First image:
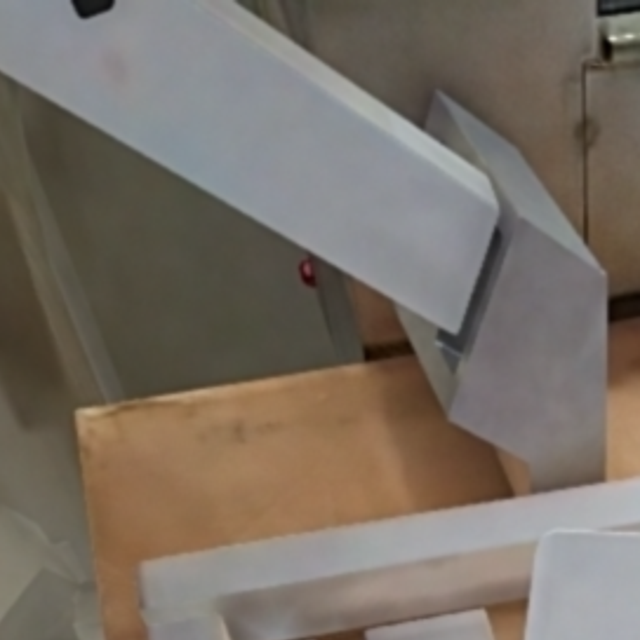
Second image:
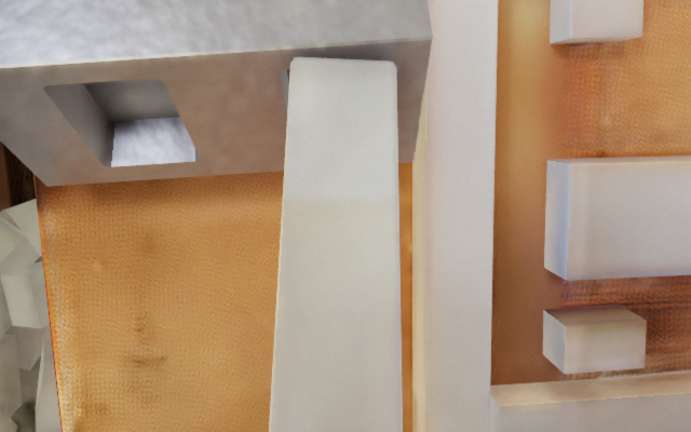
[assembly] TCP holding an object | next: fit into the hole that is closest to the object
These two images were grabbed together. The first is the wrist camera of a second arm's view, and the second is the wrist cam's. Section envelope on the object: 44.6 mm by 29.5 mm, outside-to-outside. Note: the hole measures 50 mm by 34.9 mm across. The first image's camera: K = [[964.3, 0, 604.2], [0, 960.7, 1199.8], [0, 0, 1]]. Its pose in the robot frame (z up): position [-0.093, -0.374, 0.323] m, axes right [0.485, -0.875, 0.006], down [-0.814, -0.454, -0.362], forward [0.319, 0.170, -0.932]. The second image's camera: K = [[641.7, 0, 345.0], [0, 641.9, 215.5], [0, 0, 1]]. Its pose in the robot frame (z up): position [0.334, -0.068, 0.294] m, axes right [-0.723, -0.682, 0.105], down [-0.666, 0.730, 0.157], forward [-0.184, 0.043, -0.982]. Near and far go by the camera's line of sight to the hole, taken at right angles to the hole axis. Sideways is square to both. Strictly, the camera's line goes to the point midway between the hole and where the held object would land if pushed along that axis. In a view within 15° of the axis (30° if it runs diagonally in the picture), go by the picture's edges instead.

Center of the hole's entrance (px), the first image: (467, 292)
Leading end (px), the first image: (473, 259)
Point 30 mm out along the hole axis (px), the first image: (400, 250)
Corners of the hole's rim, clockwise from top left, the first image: (481, 201), (503, 237), (453, 378), (434, 340)
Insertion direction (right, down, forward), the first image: [0.81, 0.00, 0.59]
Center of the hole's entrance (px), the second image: (341, 113)
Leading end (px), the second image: (340, 100)
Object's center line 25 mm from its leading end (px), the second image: (338, 173)
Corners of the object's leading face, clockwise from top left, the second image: (291, 53), (396, 58), (380, 137), (294, 133)
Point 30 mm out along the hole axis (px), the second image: (347, 197)
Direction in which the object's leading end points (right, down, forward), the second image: [0.02, -0.93, 0.38]
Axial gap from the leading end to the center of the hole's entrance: 1.7 mm
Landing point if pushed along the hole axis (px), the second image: (340, 95)
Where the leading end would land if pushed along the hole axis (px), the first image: (477, 262)

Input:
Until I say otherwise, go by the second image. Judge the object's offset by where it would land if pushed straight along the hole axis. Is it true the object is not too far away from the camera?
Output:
Yes

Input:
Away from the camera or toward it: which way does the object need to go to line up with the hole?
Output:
away

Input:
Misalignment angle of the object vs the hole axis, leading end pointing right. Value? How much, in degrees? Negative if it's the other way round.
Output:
4

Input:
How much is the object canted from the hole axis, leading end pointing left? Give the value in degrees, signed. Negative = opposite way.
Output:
-4

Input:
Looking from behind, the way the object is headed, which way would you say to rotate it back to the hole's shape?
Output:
Counterclockwise.

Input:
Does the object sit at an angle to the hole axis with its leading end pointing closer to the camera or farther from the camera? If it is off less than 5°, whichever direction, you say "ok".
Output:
ok

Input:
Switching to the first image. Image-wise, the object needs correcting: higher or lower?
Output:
Lower

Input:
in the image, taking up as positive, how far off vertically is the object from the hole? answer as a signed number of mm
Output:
+10.2 mm

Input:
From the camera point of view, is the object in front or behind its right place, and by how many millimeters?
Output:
In front, 1.8 mm

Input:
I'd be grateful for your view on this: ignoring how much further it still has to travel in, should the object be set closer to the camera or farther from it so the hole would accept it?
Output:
farther
